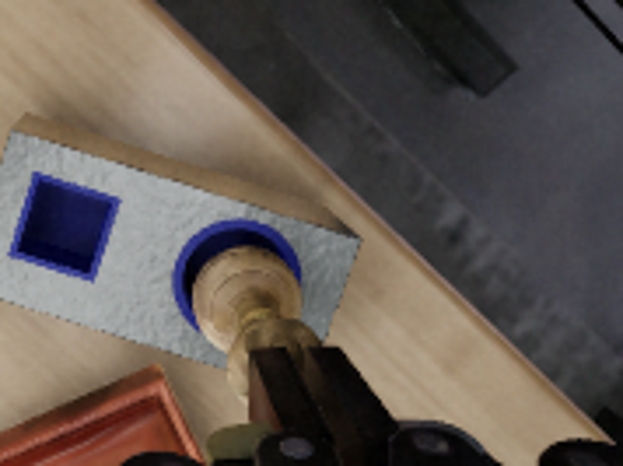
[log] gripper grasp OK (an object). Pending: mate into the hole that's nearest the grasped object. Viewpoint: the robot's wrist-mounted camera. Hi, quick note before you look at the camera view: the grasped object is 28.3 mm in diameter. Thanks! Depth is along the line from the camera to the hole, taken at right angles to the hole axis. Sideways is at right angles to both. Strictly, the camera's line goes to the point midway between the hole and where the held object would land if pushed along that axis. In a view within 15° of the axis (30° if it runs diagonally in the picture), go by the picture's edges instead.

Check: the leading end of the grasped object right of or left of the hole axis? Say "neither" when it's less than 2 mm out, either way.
neither
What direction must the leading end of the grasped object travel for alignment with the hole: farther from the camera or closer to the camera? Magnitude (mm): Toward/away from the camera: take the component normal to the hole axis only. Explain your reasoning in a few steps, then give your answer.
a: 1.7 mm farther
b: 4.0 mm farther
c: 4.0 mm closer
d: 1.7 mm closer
Leading end at [244, 296], hole at [236, 281]
Gap along the axis ≈ 1.5 mm
Pushed straight in, it lands at [243, 294]
Its miss has a component of 14.3 px farther from the camera
Scale that way ≈ 3.59 px/mm
Offset = 14.3 / 3.59 = 4.0 mm
=> c
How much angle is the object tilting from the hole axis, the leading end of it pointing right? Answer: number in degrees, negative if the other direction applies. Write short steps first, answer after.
Leading end at [244, 296]
30 mm back along its center line: [266, 342]
If it were straight, that would be at [265, 340]
The difference has a component of 0.4 px right
At about 4.34 px/mm, that's 0.4 / 4.34 = 0.1 mm
Its rear end leans asin(0.1 / 30) = 0° that way
=> 0
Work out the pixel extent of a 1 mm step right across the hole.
3.7
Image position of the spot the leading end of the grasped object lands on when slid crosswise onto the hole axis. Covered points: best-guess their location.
[237, 283]
